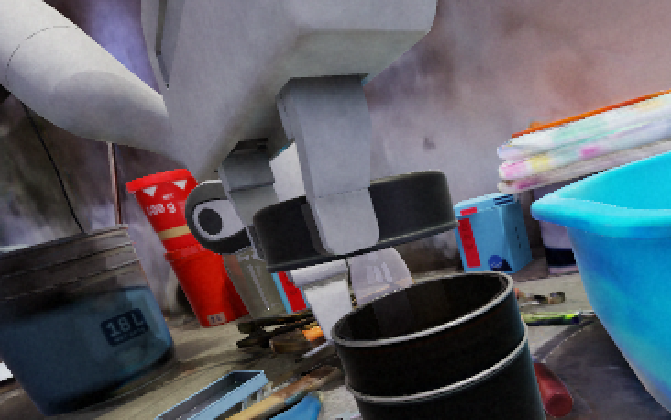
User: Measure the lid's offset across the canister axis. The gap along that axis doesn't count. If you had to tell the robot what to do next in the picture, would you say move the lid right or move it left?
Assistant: I'd say move it right.
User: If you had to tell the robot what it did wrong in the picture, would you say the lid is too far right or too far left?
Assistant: I'd say it's too far left.
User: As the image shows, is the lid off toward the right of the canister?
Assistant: No
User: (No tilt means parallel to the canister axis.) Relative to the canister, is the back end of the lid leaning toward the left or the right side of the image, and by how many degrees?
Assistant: Toward the right side, 3 degrees
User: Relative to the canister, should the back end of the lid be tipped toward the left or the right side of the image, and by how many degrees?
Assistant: Toward the left side, 3 degrees
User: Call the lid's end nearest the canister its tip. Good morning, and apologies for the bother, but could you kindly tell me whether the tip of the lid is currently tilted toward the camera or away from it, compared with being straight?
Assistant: Toward
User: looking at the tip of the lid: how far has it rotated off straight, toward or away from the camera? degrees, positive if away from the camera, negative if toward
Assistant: -5°
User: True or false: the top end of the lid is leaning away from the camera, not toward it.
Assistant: True
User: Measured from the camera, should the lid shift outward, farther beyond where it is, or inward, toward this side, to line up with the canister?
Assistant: Inward
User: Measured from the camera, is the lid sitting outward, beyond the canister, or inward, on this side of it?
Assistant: Outward
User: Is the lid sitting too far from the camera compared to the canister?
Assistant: Yes
